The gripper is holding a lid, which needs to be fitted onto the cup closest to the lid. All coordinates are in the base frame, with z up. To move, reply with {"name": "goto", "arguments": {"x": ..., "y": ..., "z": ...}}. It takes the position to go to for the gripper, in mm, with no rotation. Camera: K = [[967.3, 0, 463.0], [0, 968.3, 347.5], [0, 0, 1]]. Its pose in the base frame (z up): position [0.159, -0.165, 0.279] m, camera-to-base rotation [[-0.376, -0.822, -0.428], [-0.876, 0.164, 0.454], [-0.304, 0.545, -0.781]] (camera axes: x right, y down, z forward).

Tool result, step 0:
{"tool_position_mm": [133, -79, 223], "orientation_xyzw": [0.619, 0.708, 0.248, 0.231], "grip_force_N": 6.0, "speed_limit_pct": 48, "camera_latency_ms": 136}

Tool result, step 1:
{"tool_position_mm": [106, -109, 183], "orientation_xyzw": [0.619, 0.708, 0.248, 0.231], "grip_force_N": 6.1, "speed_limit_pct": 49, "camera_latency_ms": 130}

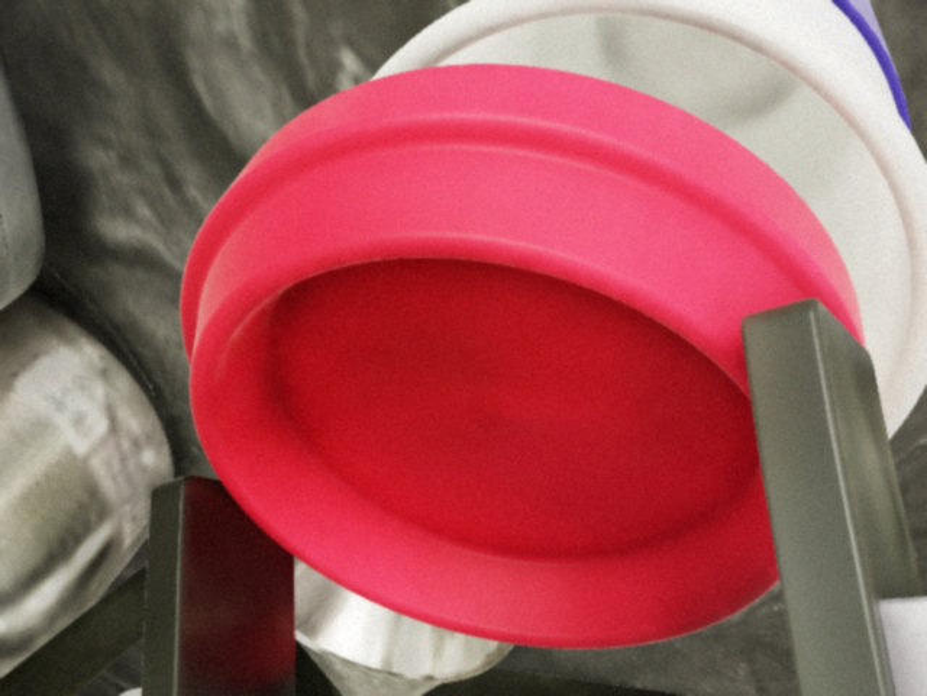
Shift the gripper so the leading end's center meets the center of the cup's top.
{"name": "goto", "arguments": {"x": 107, "y": -120, "z": 174}}
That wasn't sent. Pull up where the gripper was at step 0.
[133, -79, 223]
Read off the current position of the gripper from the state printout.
[106, -109, 183]
